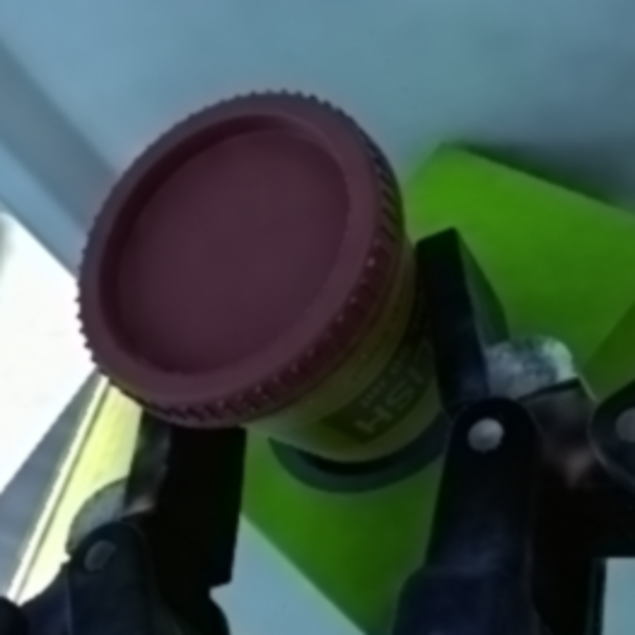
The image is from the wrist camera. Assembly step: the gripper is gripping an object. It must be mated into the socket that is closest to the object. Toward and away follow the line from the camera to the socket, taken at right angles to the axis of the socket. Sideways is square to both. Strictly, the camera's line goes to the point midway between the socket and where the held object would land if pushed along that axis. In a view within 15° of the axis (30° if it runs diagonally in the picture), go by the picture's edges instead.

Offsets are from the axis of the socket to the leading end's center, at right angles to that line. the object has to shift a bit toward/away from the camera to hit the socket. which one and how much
away, 11.4 mm
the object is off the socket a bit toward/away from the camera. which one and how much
toward, 11.4 mm
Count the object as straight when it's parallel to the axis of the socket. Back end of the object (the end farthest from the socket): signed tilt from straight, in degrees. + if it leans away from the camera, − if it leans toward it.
-11.1°
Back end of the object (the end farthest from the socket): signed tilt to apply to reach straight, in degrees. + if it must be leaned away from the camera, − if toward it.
11.1°
